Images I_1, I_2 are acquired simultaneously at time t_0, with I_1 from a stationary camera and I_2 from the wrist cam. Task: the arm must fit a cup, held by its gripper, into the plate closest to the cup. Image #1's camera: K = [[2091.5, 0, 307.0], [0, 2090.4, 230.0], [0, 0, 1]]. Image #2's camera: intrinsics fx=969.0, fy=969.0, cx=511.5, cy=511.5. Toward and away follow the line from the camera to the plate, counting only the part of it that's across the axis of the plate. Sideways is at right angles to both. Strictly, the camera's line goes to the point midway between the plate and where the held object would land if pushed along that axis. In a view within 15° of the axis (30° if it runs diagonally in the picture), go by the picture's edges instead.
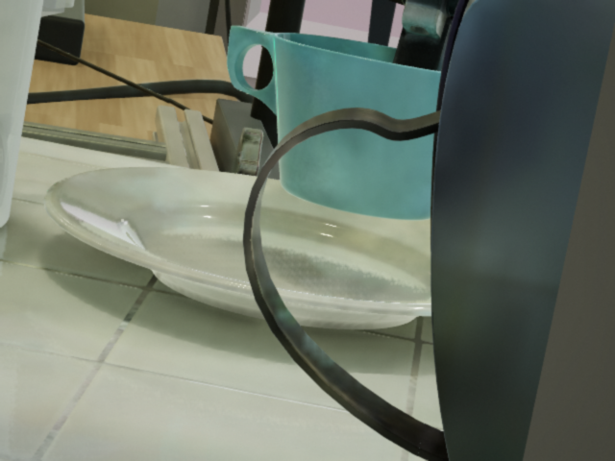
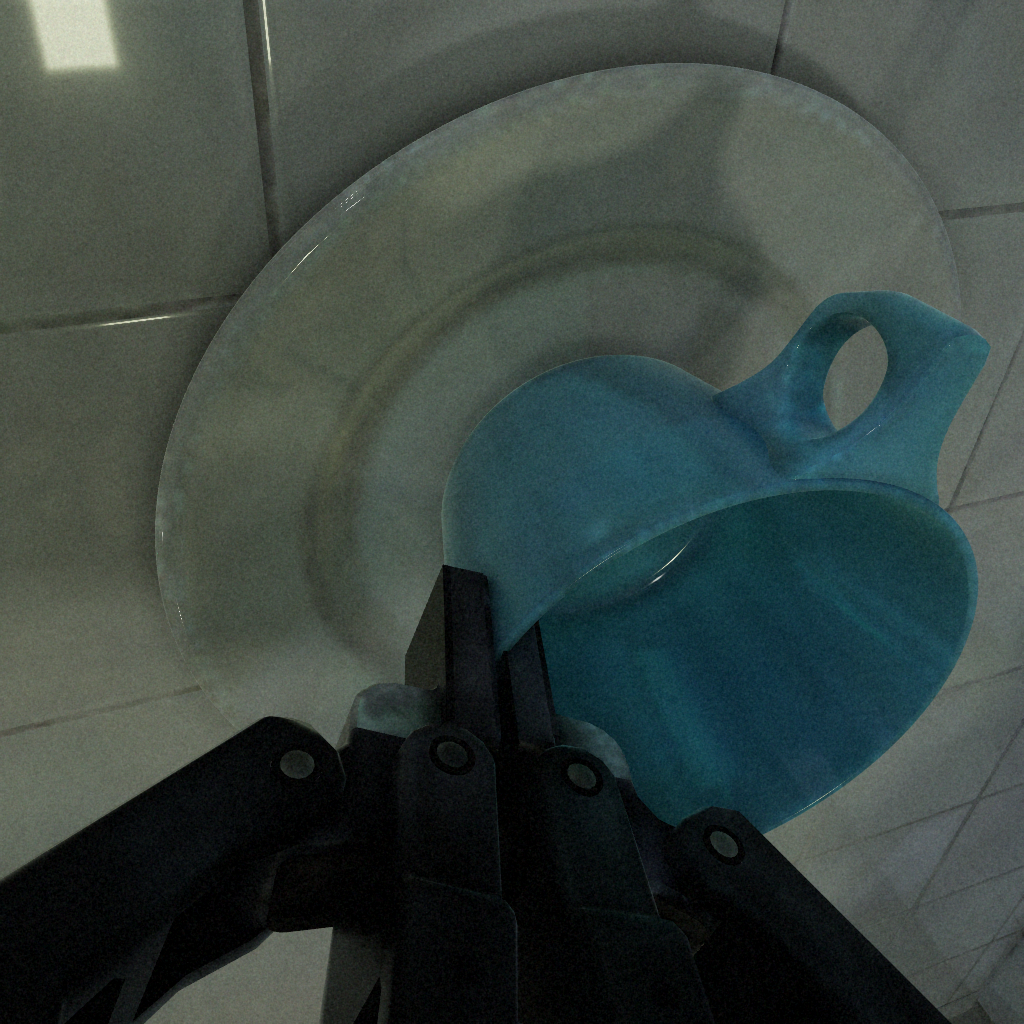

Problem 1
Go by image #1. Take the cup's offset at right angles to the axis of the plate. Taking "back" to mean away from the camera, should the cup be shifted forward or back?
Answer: forward
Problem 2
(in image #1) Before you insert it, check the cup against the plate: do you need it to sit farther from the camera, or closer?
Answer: Closer
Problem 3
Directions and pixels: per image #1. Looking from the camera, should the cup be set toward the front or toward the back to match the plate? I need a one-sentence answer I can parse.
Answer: It should be set toward the front.
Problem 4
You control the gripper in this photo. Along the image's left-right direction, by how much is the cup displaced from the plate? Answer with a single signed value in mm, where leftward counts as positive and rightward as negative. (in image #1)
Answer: -22.6 mm
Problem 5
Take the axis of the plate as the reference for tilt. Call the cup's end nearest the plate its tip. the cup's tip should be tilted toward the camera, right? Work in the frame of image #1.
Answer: no
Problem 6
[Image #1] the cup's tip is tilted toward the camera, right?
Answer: yes
